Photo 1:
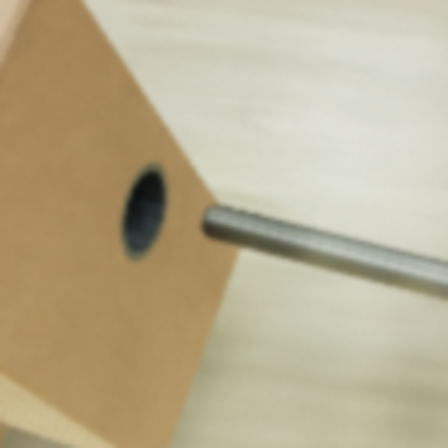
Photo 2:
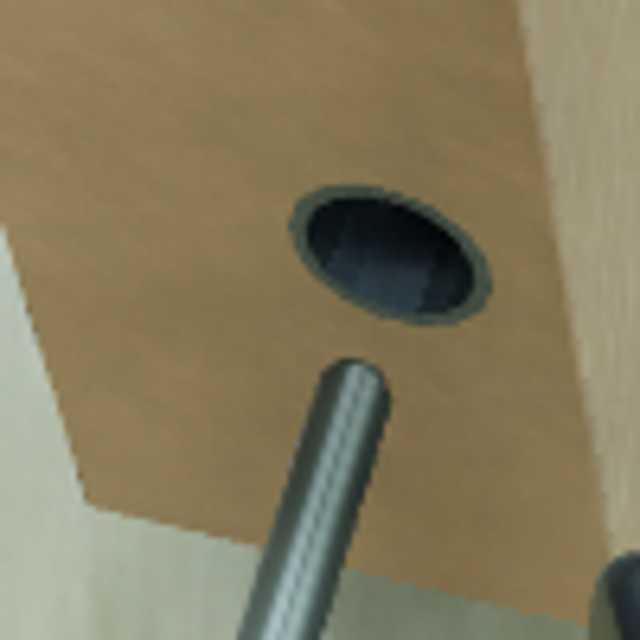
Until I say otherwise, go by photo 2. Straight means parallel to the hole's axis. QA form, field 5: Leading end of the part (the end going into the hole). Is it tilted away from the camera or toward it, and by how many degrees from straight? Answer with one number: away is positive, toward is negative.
-4°
